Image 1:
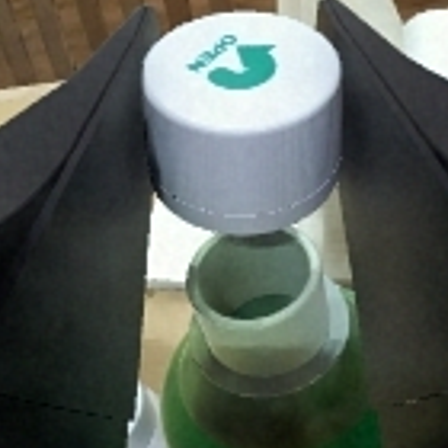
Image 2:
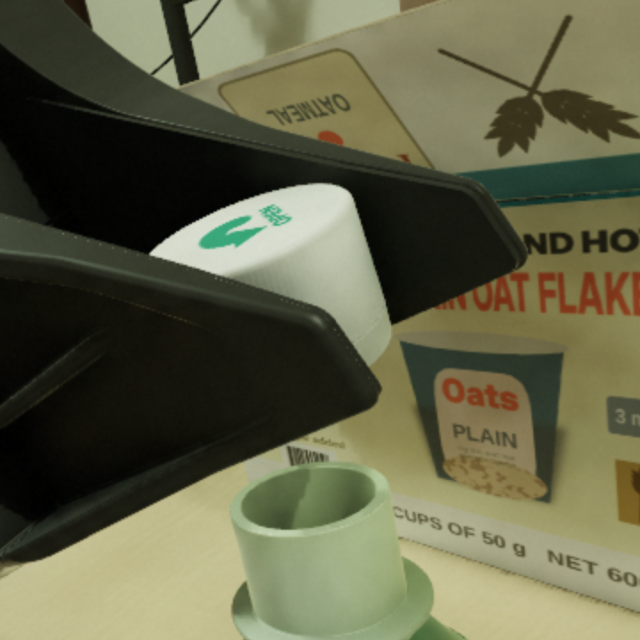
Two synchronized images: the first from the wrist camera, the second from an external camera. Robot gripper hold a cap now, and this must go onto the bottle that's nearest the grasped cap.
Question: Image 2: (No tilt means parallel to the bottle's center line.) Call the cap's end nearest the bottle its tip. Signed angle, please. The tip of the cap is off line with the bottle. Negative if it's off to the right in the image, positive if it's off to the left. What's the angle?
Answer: -5°
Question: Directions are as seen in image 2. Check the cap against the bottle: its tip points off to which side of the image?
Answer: Right
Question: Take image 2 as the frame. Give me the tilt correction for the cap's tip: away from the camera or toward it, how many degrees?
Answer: Toward the camera, 7°
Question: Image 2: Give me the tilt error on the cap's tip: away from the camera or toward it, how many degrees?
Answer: Away from the camera, 7°
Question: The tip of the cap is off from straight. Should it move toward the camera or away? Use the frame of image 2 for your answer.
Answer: toward
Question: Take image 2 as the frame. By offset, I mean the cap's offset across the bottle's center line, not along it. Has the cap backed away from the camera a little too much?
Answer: No
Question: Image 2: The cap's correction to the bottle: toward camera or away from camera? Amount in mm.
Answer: Away from camera, 4.5 mm.
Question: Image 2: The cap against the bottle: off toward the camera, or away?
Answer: toward the camera
